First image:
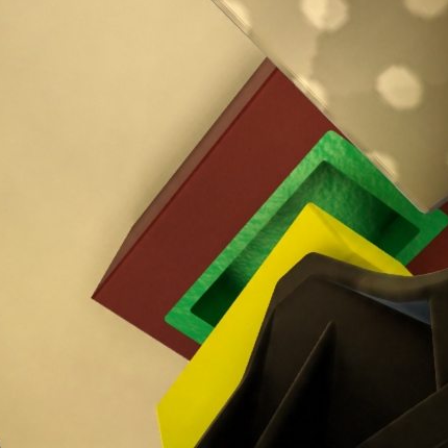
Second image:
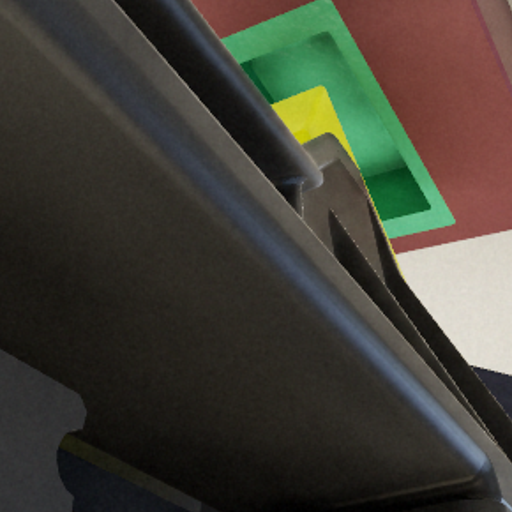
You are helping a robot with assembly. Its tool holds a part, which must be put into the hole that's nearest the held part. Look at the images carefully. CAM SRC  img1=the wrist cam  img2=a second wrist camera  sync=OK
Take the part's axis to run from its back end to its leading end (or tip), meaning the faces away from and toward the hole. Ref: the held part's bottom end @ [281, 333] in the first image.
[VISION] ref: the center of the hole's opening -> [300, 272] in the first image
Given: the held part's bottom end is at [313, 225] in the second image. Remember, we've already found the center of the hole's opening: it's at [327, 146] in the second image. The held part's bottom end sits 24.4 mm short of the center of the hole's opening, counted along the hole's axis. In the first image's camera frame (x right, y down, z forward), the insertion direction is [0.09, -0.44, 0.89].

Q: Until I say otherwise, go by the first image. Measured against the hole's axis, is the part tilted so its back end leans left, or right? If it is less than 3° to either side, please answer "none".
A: Right
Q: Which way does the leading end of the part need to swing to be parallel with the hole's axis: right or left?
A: Right
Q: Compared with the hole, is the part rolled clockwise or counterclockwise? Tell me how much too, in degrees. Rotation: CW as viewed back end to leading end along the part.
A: 1.9° clockwise
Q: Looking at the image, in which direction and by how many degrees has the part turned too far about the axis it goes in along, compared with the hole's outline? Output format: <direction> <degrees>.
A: clockwise 1.9
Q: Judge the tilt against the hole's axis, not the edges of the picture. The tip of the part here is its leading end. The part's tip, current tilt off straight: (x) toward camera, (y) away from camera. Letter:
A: y
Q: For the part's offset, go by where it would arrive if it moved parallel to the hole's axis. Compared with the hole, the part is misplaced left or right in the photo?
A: Left
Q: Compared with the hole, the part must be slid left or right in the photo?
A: Right
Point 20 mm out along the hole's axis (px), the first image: [290, 320]
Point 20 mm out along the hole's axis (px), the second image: [317, 206]
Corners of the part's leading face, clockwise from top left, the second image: [200, 131], [324, 82], [421, 315], [304, 347]
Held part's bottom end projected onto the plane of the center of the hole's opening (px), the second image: [325, 150]
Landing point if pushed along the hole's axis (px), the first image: [294, 272]
